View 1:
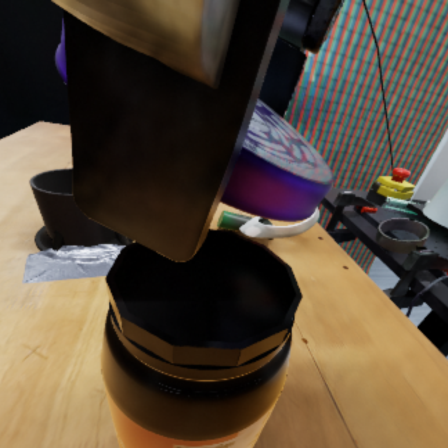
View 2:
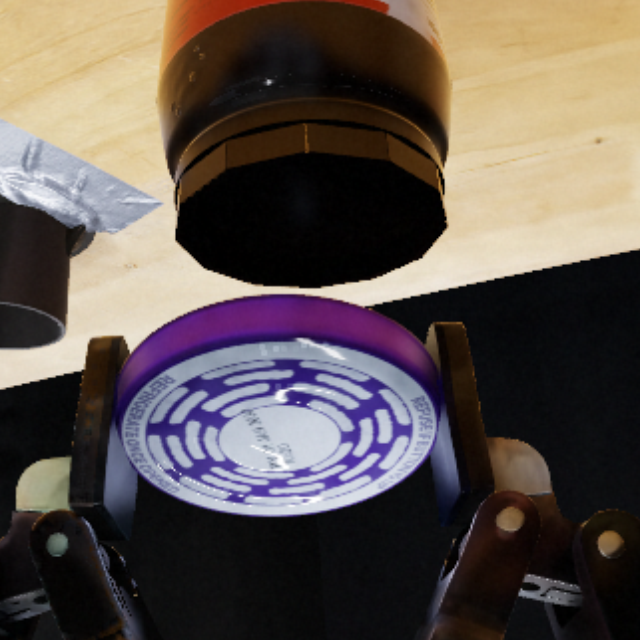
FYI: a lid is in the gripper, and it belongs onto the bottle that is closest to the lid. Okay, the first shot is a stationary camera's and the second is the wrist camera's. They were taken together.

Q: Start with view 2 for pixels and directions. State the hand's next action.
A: Tilt the lid's tail end 21° further from the camera, pivoting on its leading end. Shift the lid 9 mm to the right and 6 mm nearer to the camera. Then slide it straight on.
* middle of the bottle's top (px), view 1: [209, 271]
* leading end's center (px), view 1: [212, 133]
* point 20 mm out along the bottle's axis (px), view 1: [217, 212]
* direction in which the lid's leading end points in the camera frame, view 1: [-0.50, 0.62, 0.60]
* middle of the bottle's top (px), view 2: [312, 233]
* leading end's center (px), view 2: [278, 407]
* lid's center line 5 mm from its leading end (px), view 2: [279, 427]
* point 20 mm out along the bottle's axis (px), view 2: [316, 318]
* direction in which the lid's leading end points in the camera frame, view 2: [-0.06, -0.76, 0.65]
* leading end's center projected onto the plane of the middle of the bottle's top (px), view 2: [273, 248]
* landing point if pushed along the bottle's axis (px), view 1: [200, 253]
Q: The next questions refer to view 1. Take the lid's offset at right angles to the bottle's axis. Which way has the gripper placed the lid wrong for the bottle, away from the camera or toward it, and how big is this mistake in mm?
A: Away from the camera, 10 mm.
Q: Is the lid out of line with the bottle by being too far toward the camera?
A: No
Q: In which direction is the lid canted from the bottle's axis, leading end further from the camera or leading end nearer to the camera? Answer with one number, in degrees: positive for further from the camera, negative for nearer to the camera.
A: 7
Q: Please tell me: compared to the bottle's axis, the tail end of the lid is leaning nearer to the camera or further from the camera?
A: nearer
